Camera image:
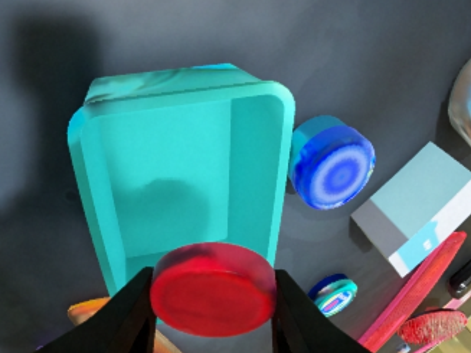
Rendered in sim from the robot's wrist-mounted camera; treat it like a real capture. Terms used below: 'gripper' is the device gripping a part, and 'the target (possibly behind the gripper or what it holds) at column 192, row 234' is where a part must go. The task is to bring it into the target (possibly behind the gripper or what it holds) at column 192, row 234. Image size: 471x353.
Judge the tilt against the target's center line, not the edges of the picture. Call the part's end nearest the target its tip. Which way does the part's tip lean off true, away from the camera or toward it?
Away
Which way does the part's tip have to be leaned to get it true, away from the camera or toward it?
Toward
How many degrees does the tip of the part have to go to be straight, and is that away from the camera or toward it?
4.3°, toward the camera
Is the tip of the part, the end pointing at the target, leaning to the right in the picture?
Yes
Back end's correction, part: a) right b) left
a
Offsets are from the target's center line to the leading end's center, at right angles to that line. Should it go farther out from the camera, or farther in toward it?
Farther out from the camera, 6 mm.
